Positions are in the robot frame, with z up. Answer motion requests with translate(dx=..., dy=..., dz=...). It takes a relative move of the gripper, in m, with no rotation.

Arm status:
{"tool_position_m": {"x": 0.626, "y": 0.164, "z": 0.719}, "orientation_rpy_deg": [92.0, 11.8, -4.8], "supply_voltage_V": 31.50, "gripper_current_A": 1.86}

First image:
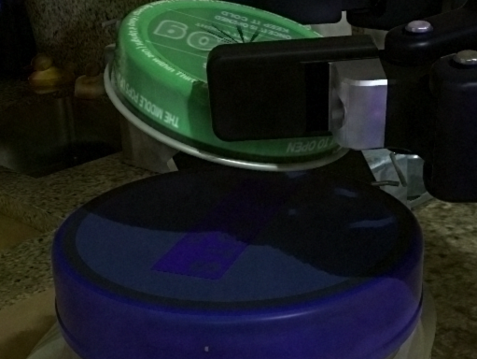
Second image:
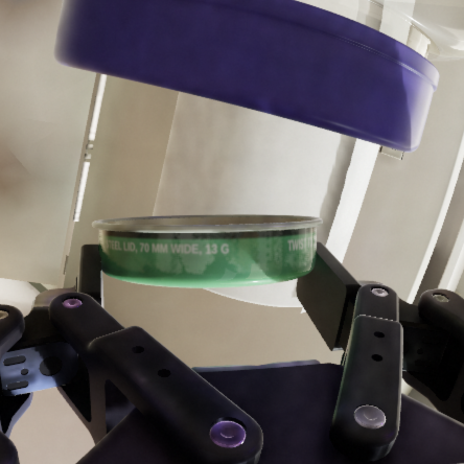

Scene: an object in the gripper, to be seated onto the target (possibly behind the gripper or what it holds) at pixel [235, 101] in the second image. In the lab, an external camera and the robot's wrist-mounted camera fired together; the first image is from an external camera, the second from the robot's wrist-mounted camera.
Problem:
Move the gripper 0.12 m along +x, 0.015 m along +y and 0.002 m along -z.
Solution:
translate(dx=0.120, dy=0.015, dz=-0.002)
